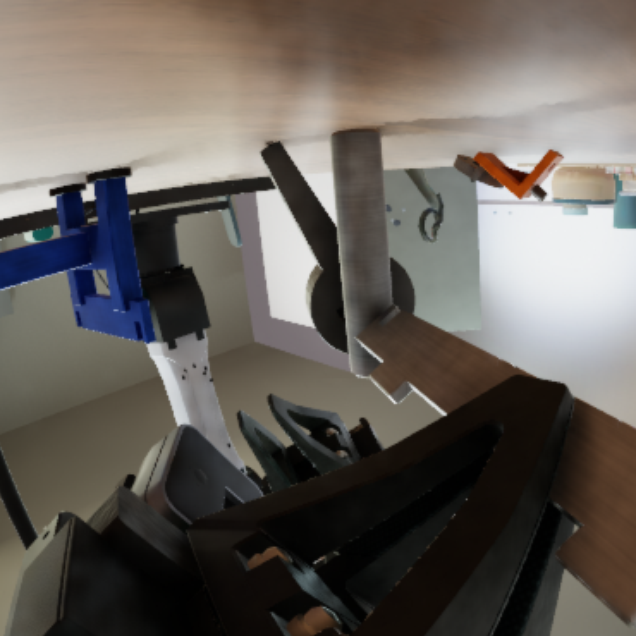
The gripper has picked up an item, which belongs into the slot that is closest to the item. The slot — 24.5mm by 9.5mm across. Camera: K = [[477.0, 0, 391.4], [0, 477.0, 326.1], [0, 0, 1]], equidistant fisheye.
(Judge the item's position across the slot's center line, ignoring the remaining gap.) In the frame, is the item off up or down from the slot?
down

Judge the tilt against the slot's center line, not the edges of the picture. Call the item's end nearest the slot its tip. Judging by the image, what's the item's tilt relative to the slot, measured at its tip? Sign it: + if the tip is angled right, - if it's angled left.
-5°

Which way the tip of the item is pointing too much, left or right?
It points too much to the left.

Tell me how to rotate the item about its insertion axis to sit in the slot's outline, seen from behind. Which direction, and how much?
Clockwise, 7 degrees

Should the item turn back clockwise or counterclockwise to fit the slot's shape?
clockwise

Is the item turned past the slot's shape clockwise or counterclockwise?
counterclockwise

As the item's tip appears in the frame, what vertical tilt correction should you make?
Tip tilted up
